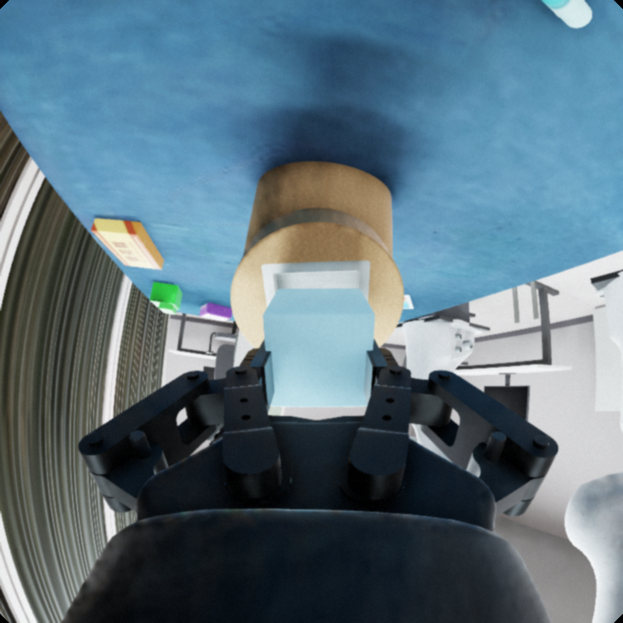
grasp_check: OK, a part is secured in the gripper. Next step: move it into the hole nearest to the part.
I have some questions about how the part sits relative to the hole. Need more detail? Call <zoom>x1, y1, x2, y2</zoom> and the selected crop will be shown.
<zoom>200, 240, 440, 480</zoom>
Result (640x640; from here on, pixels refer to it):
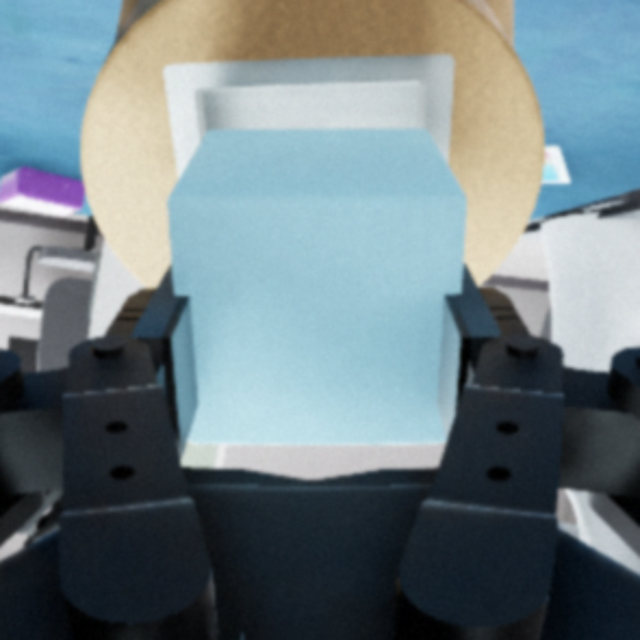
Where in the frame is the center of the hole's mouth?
(313, 181)
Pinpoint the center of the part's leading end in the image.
(318, 232)
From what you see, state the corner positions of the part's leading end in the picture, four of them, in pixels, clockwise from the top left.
(206, 128), (429, 127), (420, 327), (216, 327)
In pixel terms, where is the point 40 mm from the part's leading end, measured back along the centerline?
(317, 307)
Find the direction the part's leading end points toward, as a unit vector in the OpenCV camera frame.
[0.03, -0.30, 0.95]
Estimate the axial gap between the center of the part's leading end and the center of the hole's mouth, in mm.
8 mm
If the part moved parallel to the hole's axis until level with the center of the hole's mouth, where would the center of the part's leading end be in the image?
(317, 212)
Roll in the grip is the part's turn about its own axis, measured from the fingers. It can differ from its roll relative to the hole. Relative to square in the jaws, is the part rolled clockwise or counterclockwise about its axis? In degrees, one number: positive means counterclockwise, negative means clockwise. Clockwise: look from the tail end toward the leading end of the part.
0
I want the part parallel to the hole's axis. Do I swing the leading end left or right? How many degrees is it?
left, 1 deg
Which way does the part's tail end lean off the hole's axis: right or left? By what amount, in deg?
left, 1 deg
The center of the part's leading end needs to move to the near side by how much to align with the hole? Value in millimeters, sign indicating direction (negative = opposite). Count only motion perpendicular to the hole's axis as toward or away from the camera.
9
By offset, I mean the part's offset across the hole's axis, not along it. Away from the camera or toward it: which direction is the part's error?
Away from the camera.
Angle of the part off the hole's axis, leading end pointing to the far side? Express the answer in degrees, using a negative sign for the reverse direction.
17
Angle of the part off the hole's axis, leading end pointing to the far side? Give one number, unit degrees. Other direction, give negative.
17
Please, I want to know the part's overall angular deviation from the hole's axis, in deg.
17 deg
